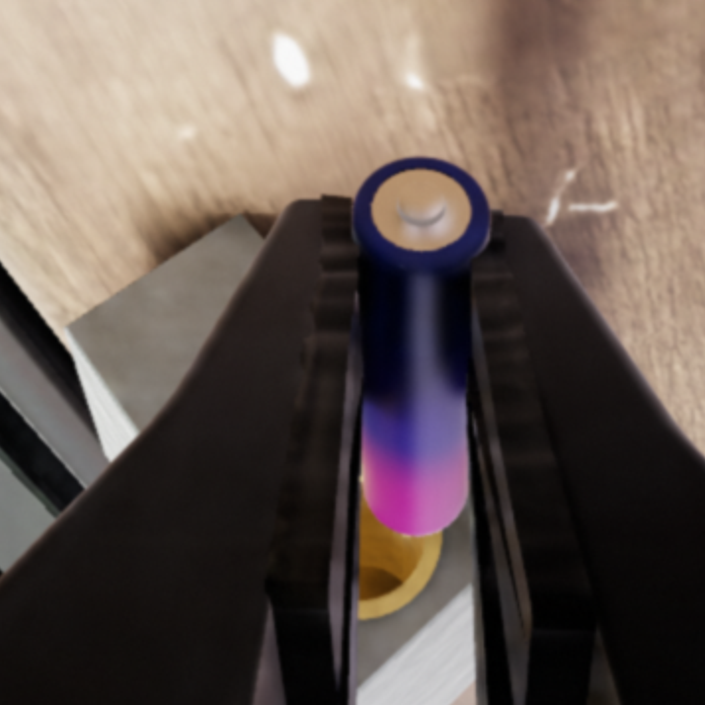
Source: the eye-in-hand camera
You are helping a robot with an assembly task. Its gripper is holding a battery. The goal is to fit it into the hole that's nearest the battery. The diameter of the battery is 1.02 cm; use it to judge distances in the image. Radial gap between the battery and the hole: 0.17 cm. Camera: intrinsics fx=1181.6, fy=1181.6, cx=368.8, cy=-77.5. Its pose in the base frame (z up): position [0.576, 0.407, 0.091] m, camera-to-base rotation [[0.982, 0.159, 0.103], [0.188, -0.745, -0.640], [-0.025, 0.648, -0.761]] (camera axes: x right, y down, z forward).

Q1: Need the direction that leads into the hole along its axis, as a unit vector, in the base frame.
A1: [0.20, -0.98, 0.00]
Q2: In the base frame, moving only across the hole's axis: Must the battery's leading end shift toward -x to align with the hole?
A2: Yes
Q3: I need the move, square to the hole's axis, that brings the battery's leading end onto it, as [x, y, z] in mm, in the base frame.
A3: [-5.4, -1.1, -0.5]
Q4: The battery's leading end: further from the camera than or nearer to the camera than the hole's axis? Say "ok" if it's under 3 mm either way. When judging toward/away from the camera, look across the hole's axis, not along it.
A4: ok
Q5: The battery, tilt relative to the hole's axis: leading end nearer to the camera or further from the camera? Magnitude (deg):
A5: 0.6° nearer
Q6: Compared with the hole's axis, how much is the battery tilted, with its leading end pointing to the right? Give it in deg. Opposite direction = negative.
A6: 0.2
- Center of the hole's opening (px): (360, 529)
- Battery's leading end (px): (415, 484)
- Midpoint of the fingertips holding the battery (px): (419, 279)
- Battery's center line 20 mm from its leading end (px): (417, 376)
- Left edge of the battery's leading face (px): (362, 484)
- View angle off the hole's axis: 22.5°
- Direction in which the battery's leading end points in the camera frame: [0.02, 0.77, 0.64]
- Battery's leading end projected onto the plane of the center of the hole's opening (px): (413, 535)
